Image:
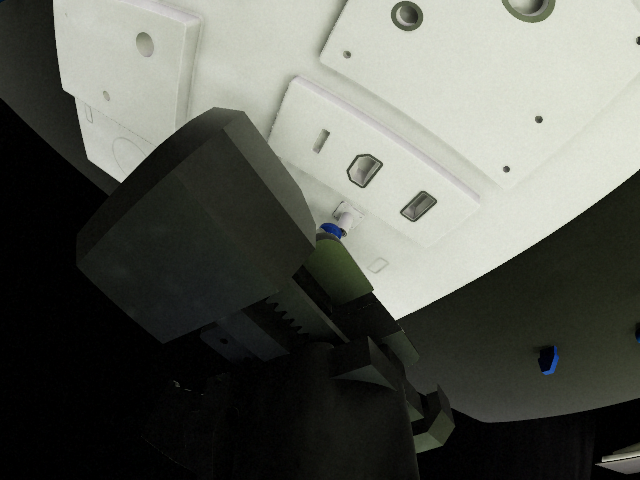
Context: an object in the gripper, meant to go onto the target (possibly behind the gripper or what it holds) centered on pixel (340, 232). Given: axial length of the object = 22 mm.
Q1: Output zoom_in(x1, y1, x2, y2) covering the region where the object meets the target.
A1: zoom_in(280, 170, 380, 270)
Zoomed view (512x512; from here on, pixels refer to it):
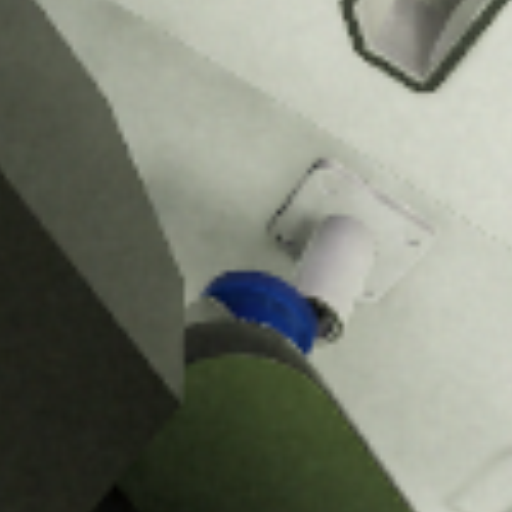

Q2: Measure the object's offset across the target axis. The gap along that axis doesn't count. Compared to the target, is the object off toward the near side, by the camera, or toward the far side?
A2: Toward the near side, 4.5 mm.

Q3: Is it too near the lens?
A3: Yes

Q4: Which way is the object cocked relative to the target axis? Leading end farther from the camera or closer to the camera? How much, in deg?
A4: Farther, 4 degrees

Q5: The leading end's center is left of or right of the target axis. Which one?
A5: Left

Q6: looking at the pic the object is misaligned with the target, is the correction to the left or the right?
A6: to the right

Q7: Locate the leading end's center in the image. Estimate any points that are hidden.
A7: (260, 314)

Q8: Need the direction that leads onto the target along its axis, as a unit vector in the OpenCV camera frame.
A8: [0.36, -0.71, 0.60]

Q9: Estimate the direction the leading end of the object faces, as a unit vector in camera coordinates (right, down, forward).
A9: [0.32, -0.68, 0.66]

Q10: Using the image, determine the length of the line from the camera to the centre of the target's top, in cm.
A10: 19.3 cm

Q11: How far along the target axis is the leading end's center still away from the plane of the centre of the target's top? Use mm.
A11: 5.7 mm

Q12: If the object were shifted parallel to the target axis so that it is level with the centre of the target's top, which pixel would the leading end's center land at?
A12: (276, 280)

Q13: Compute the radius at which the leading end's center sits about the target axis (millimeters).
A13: 7.2 mm
